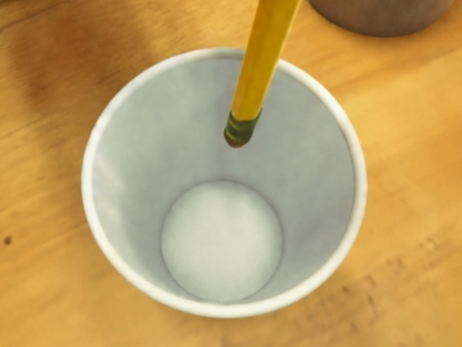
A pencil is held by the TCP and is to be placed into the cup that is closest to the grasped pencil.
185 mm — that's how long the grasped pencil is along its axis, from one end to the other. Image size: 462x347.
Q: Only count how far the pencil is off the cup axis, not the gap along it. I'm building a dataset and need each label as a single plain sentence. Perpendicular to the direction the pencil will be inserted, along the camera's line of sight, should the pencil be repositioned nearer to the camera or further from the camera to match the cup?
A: It should be repositioned nearer to the camera.

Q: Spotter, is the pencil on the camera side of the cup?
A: No

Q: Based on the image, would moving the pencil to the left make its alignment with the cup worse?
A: No

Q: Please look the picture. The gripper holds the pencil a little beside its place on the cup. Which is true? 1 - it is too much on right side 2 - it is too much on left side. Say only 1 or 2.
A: 1

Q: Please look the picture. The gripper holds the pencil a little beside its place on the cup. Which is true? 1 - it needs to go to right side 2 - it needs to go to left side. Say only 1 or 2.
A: 2

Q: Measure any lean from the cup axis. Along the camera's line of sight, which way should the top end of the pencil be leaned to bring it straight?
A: Toward the camera

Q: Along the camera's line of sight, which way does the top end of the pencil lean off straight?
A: Away from the camera

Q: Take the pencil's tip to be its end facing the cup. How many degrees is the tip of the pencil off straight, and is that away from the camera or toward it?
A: 2°, toward the camera

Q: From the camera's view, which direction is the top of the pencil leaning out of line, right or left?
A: Right

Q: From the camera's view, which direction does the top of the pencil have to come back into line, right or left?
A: Left

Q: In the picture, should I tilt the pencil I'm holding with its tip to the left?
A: No
